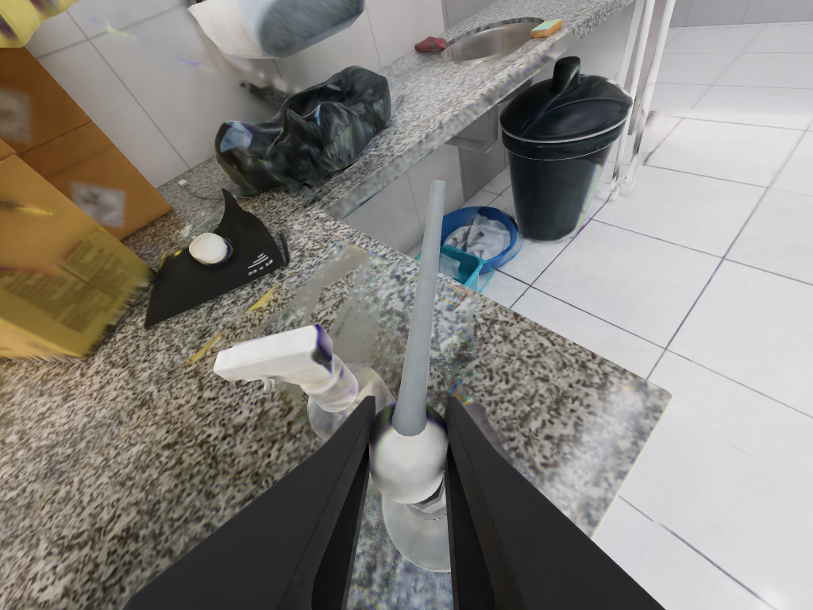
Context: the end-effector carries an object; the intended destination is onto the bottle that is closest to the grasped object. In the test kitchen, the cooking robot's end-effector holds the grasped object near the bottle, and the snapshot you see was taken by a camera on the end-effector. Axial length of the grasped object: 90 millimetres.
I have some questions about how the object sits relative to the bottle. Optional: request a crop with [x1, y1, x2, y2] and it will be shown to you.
[260, 300, 520, 560]
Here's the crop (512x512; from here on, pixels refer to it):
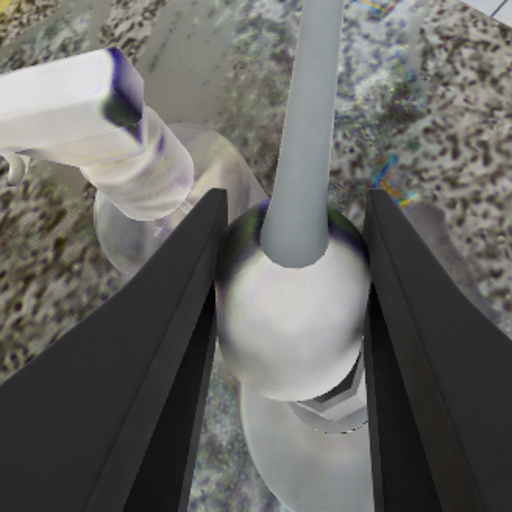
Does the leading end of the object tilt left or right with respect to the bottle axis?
Left
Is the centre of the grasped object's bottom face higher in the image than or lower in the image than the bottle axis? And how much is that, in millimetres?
0.4 mm lower
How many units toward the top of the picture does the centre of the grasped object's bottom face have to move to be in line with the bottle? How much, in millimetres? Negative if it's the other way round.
+0.4
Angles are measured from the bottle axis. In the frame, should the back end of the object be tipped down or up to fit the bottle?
down
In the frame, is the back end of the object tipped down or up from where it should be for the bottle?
up
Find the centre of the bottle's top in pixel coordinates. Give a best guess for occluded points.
(319, 354)
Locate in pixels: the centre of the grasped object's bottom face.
(289, 325)
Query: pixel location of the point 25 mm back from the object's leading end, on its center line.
(294, 230)
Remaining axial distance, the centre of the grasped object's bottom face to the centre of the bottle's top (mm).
26.0 mm
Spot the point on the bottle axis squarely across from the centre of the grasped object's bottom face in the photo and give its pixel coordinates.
(290, 323)
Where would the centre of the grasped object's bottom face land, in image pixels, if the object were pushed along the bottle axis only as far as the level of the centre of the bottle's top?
(318, 356)
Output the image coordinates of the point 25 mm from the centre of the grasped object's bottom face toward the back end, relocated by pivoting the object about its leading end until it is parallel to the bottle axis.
(250, 283)
